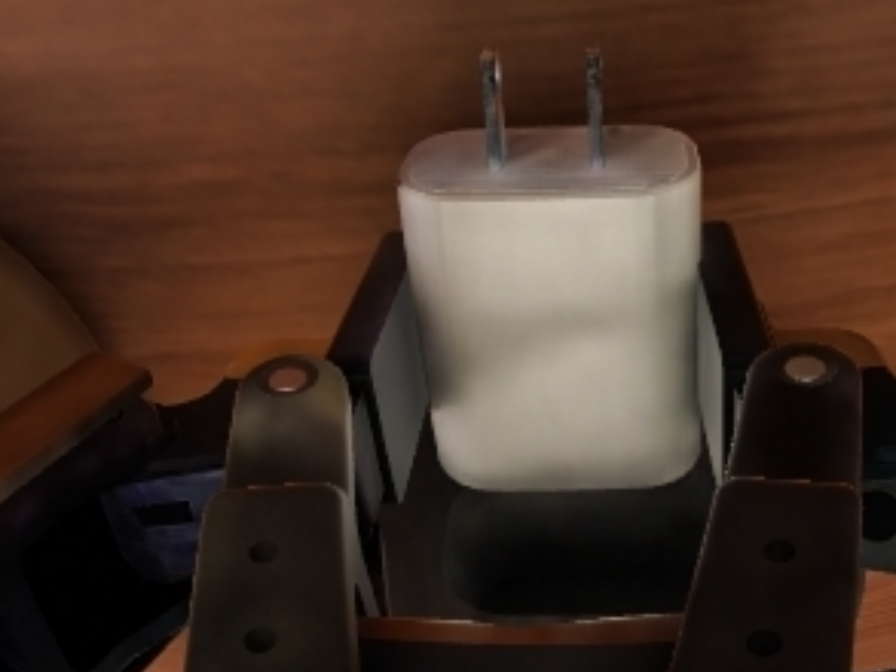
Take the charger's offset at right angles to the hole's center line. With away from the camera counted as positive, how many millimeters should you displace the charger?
-16 mm
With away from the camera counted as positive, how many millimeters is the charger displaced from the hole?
16 mm
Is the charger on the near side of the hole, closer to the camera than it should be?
No
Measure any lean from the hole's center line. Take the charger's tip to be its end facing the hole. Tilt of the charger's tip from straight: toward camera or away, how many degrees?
Toward, 8°
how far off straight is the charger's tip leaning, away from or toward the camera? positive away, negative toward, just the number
-8°
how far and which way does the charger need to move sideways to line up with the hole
2 mm right
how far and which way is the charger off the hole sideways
2 mm left
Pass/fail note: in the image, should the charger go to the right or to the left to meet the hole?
To the right
